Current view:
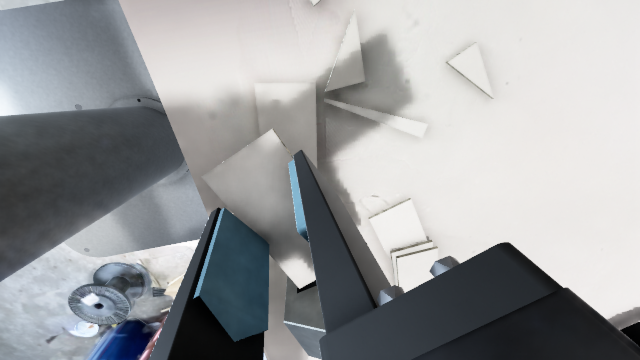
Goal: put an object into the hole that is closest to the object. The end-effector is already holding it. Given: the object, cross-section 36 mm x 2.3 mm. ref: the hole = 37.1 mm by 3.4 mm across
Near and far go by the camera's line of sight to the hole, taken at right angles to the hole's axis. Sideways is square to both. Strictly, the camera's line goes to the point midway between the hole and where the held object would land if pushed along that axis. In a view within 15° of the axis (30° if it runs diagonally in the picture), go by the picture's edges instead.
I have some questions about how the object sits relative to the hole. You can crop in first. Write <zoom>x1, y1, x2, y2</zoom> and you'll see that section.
<zoom>200, 80, 480, 360</zoom>
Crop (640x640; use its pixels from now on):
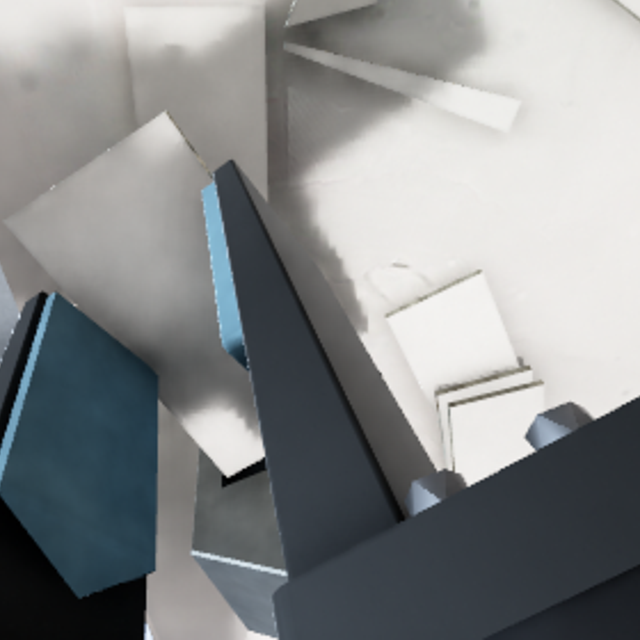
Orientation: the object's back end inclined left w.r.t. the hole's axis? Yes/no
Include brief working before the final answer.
Leading end at [295, 436]
50 mm back along its center line: [158, 261]
If it were straight, that would be at [190, 248]
The difference has a component of 34.6 px left
At about 5.41 px/mm, that's 34.6 / 5.41 = 6.4 mm
Its back end leans asin(6.4 / 50) = 7° that way, so its leading end points right
Answer: yes
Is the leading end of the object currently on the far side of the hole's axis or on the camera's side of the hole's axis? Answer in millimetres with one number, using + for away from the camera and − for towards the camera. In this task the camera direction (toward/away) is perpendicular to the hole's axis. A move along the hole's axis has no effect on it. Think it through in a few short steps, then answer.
Leading end at [295, 436], hole at [294, 452]
Gap along the axis ≈ 7.0 mm
Pushed straight in, it lands at [307, 457]
Its miss has a component of 11.6 px towards the camera
Scale that way ≈ 3.24 px/mm
Offset = 11.6 / 3.24 = 3.6 mm
Answer: -3.6
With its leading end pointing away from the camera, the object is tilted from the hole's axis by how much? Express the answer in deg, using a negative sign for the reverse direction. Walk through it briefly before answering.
If it were straight, the object would be seen about 48° from end-on
It's seen about 54° from end-on
Its back end leans 54 - 48 = 6° away from the camera, so its leading end points towards the camera
Answer: -6
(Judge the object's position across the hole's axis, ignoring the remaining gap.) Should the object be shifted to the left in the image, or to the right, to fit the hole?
It should be shifted to the left.
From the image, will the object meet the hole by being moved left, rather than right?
Yes
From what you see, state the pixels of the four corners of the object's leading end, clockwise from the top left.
[227, 469], [364, 393], [367, 400], [227, 477]
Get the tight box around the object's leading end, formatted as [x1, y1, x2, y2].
[227, 393, 367, 477]
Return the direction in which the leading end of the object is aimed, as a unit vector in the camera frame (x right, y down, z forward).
[0.54, 0.79, 0.30]
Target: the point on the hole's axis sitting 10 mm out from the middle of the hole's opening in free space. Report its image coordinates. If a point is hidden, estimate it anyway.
[276, 422]
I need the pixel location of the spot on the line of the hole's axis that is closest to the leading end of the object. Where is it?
[281, 431]
